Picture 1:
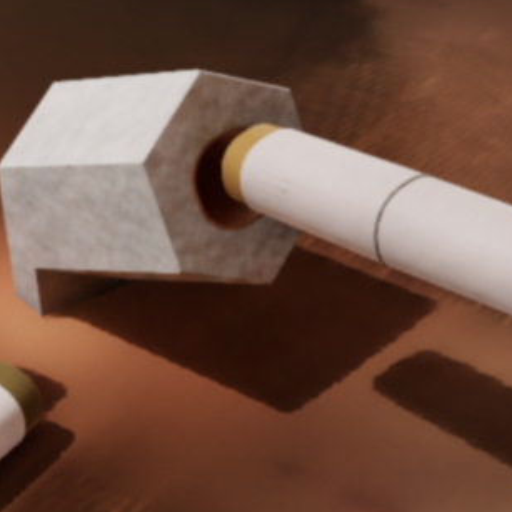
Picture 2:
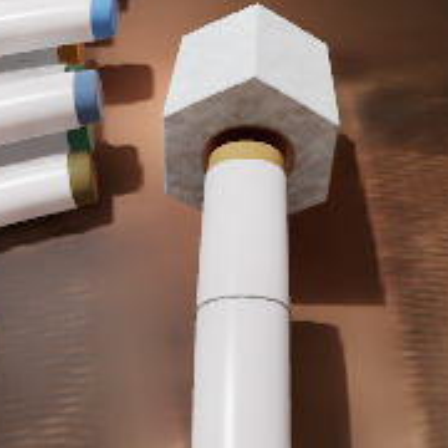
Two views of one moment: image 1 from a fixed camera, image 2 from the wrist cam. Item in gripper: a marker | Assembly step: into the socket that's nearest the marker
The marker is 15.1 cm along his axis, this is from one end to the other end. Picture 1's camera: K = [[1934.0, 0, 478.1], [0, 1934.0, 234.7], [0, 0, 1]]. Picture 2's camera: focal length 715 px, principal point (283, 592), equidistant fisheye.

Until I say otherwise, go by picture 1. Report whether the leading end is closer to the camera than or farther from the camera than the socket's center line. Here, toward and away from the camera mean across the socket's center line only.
closer
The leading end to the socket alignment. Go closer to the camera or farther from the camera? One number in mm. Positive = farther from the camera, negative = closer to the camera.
+1.7
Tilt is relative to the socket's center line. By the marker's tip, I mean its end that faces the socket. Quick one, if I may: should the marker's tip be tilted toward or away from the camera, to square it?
Away
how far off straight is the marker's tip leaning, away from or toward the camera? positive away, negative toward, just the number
-8°
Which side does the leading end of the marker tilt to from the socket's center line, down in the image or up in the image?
up
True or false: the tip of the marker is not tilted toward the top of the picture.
False
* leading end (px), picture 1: (249, 160)
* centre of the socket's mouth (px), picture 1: (236, 178)
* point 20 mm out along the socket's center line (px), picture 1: (311, 177)
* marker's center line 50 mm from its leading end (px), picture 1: (477, 246)
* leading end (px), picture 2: (246, 159)
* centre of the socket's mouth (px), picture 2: (248, 159)
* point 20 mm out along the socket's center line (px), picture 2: (246, 213)
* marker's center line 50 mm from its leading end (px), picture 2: (241, 387)
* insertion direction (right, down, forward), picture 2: [-0.02, -0.91, 0.41]
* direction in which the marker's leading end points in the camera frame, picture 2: [0.00, -1.00, 0.10]
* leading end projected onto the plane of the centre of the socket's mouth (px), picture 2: (246, 145)
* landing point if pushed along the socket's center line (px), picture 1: (228, 160)
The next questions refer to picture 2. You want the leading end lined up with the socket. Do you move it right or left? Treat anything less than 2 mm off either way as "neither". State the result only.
neither
